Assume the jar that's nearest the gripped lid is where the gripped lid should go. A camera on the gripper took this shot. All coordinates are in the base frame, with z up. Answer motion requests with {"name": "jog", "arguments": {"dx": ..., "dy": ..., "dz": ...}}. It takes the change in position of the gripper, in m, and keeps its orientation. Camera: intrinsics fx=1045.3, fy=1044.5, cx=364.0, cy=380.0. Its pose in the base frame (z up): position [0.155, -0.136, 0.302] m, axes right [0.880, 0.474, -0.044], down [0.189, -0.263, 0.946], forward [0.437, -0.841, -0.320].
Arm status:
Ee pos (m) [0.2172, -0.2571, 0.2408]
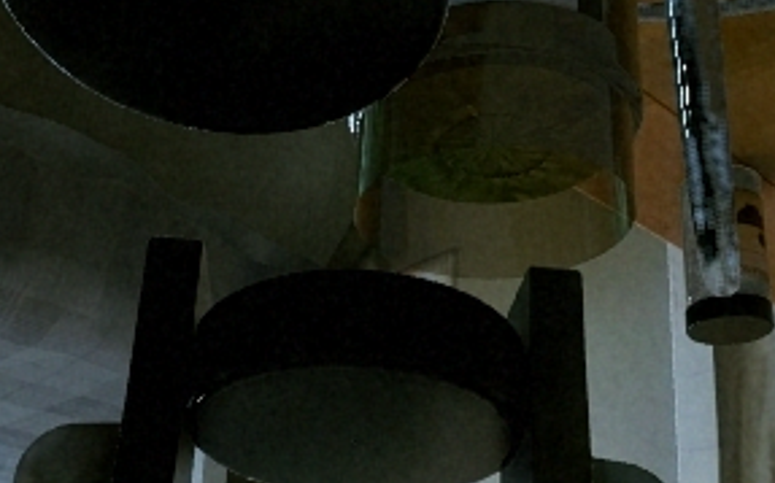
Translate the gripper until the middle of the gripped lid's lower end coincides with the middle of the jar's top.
{"name": "jog", "arguments": {"dx": 0.0161, "dy": 0.0085, "dz": -0.0346}}
